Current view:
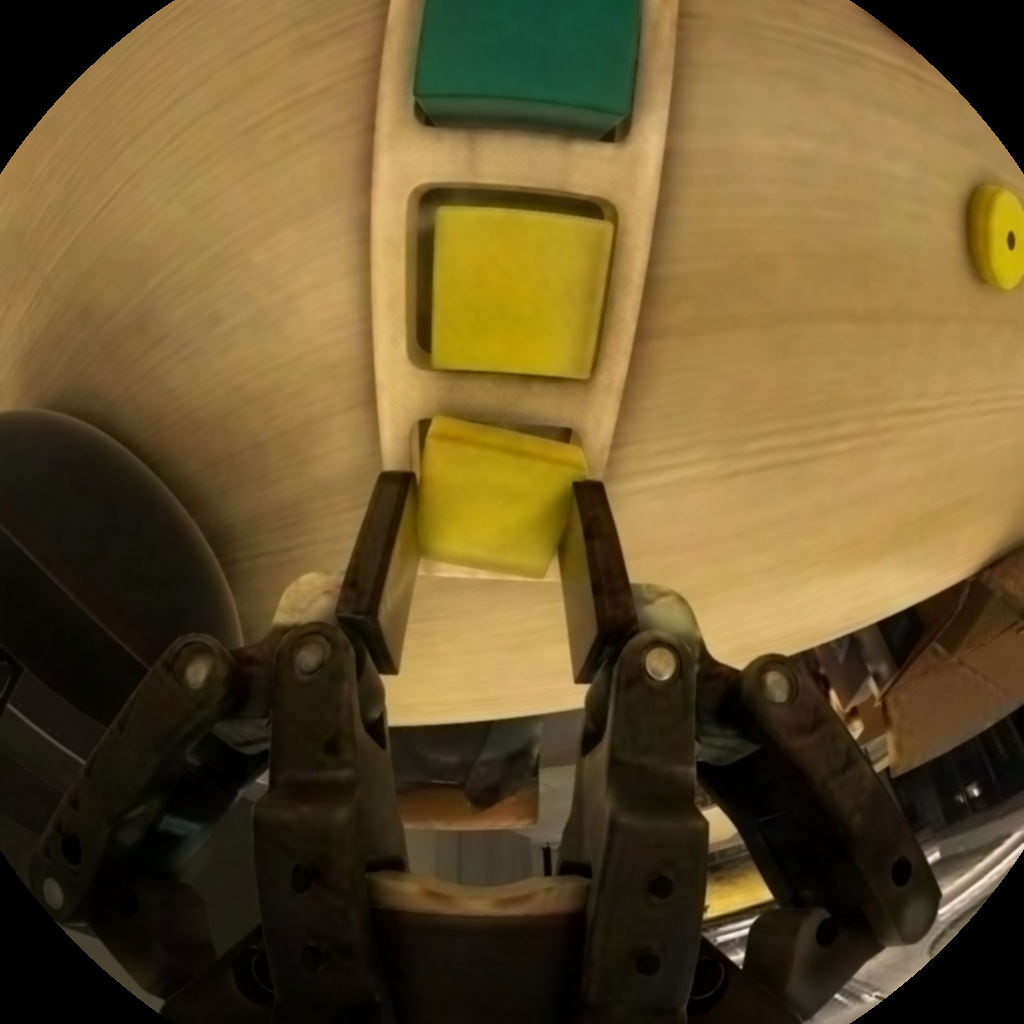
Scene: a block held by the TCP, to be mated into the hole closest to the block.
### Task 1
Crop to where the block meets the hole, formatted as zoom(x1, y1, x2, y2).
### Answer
zoom(310, 310, 660, 660)
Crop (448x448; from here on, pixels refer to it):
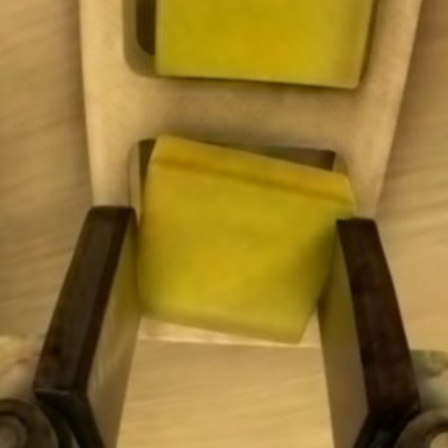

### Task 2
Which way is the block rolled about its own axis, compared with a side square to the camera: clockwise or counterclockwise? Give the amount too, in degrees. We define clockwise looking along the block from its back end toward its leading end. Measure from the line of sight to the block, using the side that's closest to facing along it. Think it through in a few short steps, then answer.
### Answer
Across its leading end, its midline runs from (145, 212) to (320, 247)
Square to the camera, that would run from (145, 225) to (323, 234)
So it's rolled about 10° clockwise
=> Clockwise, 10 degrees

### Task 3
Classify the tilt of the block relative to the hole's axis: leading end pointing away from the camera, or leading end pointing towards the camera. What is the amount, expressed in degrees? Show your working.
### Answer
If it were straight, the block would be seen about 35° from end-on
It's seen about 34° from end-on
Its back end leans 35 - 34 = 1° towards the camera, so its leading end points away from the camera
=> Away, 1 degree

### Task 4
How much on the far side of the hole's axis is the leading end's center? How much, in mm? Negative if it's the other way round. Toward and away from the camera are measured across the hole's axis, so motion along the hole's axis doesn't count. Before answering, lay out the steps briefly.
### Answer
Leading end at (234, 229), hole at (232, 235)
Gap along the axis ≈ 5.0 mm
Pushed straight in, it lands at (234, 214)
Its miss has a component of 20.9 px towards the camera
Scale that way ≈ 4.31 px/mm
Offset = 20.9 / 4.31 = 4.8 mm
=> -4.8

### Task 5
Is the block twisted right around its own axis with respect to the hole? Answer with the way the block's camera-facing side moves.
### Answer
Yes

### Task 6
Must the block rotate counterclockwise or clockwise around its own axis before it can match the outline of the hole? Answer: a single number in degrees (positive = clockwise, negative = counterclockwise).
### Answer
-9

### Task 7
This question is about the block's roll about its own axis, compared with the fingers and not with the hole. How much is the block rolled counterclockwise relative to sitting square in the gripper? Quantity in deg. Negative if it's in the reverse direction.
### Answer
-11
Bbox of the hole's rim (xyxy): [125, 138, 351, 313]
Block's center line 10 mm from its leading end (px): (232, 263)
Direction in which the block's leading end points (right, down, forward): [-0.01, -0.60, 0.80]
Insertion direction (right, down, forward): [-0.02, -0.62, 0.79]
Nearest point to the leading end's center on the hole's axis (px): (232, 251)
